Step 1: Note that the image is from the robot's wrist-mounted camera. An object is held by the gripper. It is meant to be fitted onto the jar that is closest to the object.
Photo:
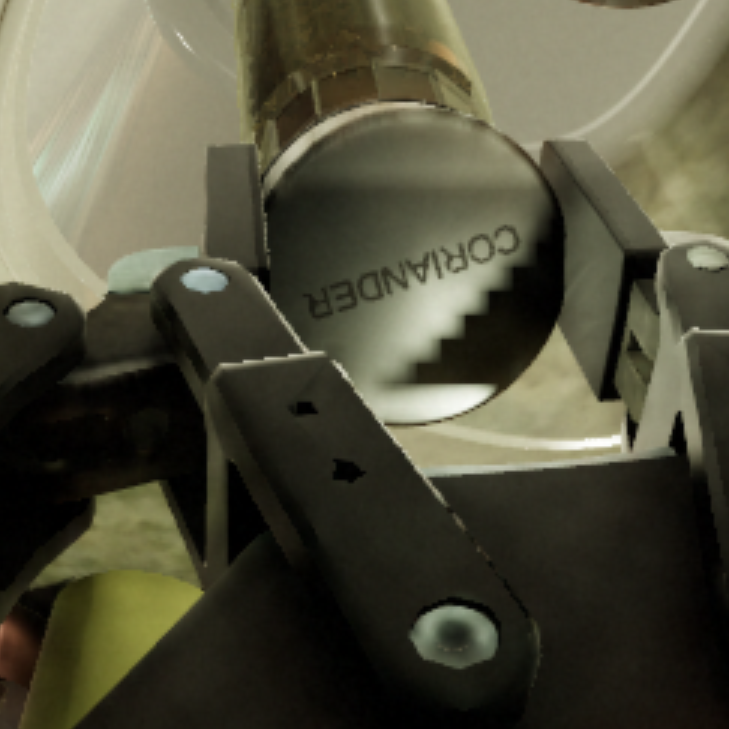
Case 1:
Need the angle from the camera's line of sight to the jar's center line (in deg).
36.4

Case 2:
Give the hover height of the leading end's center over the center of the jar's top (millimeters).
13.4

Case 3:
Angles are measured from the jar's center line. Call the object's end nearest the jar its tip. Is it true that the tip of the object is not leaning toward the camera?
Yes

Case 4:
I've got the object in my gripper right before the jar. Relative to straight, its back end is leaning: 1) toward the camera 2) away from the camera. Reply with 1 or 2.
1

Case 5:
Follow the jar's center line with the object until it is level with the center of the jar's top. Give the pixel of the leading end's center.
(381, 200)

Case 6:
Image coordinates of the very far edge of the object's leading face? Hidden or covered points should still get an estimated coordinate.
(436, 395)

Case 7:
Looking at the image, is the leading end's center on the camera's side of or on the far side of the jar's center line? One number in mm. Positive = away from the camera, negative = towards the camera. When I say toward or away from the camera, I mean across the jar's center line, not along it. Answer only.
0.1

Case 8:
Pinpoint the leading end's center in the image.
(394, 253)

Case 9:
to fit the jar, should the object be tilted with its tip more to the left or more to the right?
right

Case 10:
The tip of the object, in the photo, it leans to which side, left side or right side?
left

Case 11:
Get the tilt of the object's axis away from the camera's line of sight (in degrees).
13.6

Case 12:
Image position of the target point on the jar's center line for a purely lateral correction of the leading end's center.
(394, 253)

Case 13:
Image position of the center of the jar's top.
(381, 199)
